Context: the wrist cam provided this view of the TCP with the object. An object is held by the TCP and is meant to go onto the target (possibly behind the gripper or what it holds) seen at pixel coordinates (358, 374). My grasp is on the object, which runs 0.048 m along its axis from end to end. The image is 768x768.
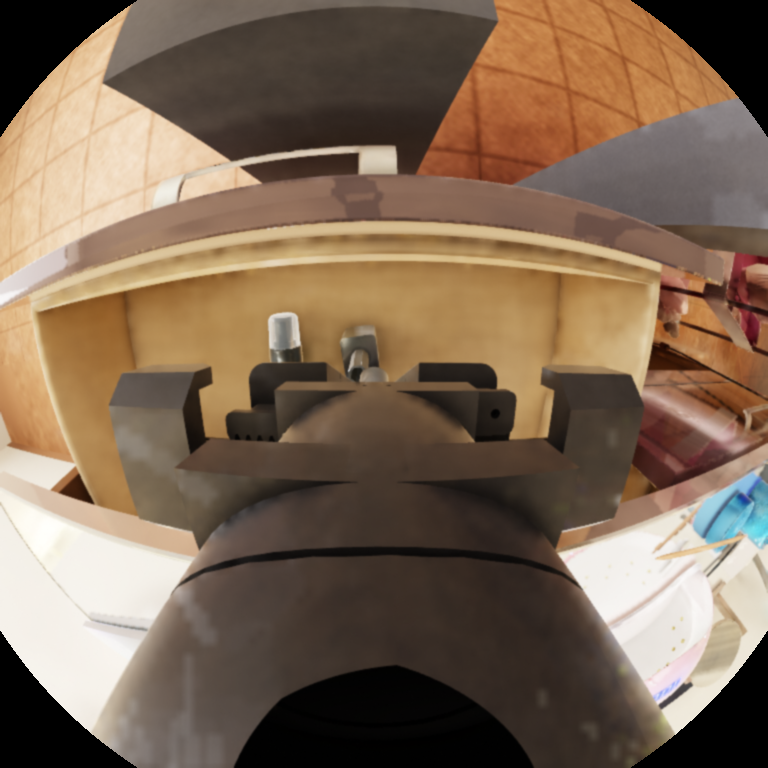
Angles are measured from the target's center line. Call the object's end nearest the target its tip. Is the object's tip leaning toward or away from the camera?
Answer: It's leaning toward the camera.
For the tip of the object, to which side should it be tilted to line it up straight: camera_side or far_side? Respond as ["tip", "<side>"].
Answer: ["tip", "far_side"]
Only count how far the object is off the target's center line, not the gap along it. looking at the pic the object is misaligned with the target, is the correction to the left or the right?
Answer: to the left
